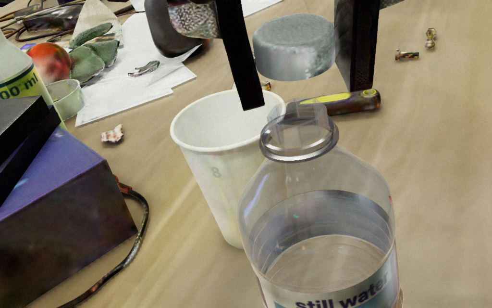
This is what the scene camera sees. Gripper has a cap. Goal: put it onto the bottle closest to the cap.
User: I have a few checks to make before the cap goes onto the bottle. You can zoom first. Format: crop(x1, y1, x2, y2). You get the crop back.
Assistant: crop(210, 0, 400, 190)
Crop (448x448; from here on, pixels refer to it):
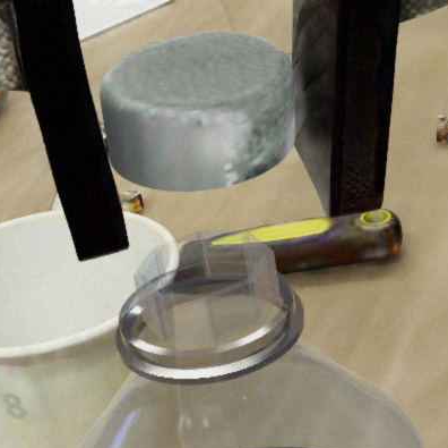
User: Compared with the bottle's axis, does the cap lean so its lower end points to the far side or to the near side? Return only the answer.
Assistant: far side
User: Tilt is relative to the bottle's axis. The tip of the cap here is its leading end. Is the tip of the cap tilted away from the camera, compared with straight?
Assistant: Yes
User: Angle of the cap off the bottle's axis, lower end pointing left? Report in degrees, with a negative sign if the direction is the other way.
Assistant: 3
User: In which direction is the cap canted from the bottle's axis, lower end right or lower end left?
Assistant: left
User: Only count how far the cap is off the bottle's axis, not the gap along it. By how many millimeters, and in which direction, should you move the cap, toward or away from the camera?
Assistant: 5.8 mm away from the camera
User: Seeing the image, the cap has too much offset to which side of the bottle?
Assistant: The right
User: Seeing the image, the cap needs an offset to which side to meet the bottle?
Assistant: The left
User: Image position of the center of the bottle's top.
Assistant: [202, 263]
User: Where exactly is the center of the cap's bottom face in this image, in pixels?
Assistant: [201, 143]
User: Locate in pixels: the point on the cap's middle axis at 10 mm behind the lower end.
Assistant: [192, 75]
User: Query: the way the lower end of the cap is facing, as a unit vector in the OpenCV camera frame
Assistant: [0.17, 0.78, 0.60]
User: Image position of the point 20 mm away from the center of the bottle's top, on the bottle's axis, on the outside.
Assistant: [179, 143]
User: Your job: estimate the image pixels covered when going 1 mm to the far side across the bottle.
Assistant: 3.3
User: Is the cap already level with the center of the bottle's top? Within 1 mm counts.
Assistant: no
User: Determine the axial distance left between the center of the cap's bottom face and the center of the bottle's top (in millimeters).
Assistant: 21.9 mm
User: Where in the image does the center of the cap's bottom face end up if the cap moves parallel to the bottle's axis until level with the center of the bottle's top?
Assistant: [225, 279]
